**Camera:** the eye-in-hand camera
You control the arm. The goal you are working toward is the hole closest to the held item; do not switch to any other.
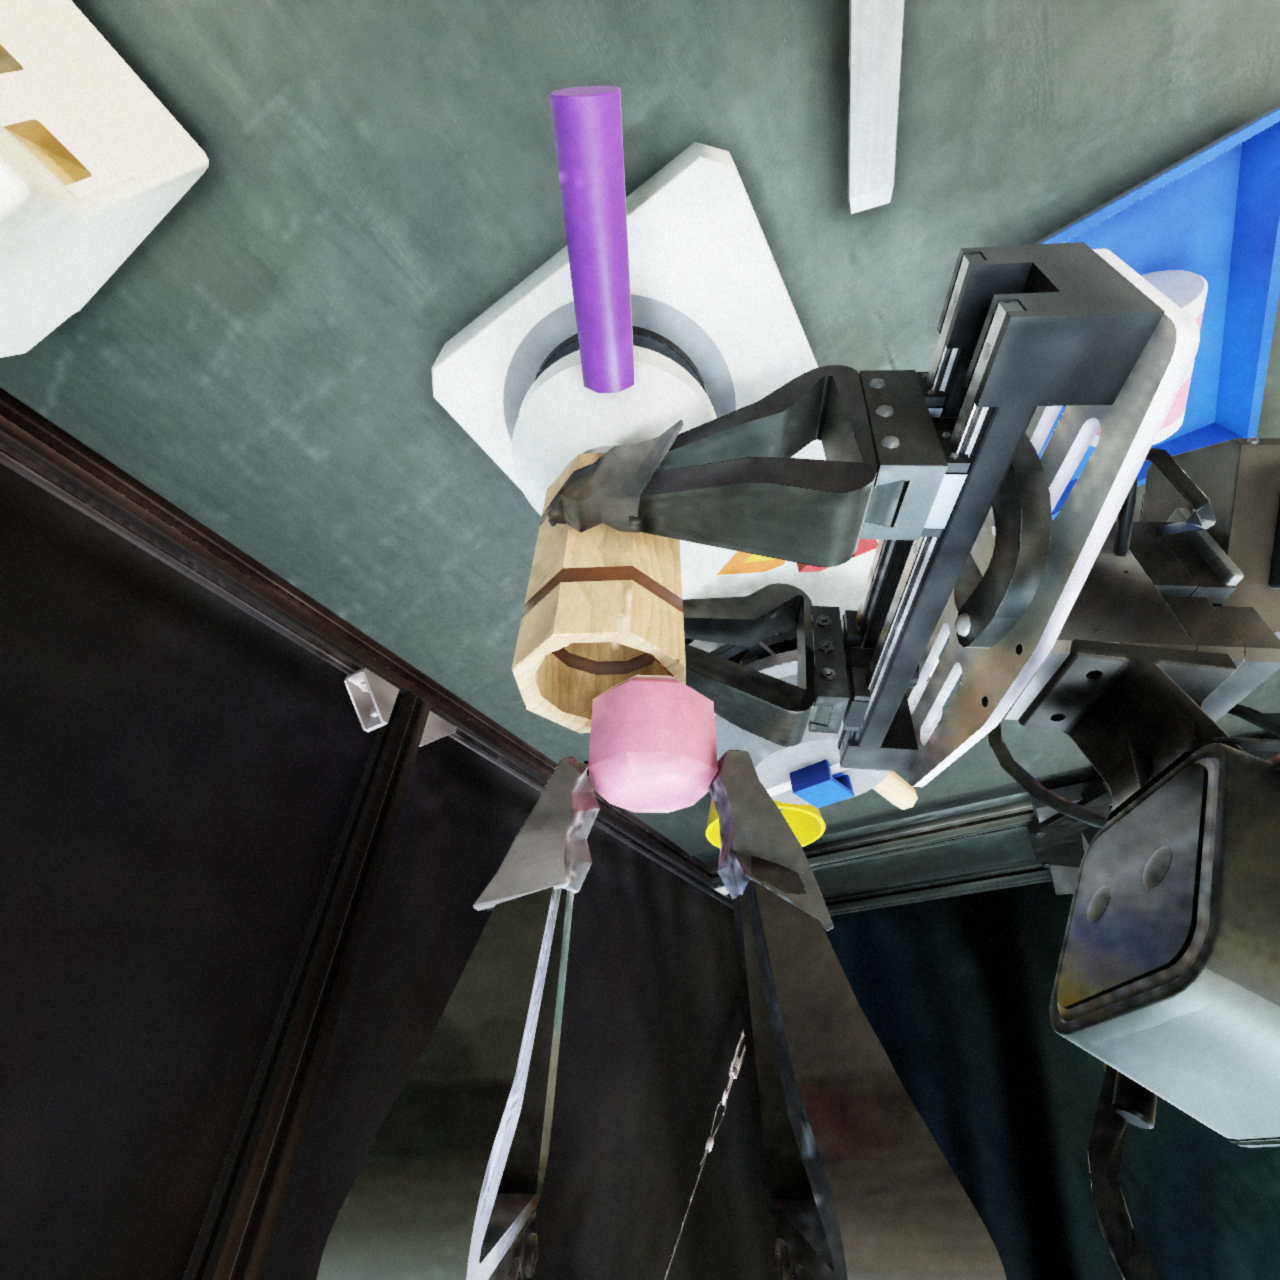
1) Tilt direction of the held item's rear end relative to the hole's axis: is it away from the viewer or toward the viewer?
away

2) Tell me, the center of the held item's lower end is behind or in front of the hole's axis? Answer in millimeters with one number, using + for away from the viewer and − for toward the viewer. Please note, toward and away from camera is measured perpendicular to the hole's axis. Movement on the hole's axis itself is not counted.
-6.7

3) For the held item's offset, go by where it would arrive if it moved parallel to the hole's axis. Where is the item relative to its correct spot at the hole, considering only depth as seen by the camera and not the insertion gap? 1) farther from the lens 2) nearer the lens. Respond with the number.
2
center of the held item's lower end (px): [652, 695]
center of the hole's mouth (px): [601, 688]
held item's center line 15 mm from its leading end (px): [652, 754]
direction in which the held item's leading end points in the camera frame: [0.02, -0.82, 0.58]
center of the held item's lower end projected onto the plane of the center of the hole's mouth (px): [652, 673]
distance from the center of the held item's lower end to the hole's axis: 14.1 mm
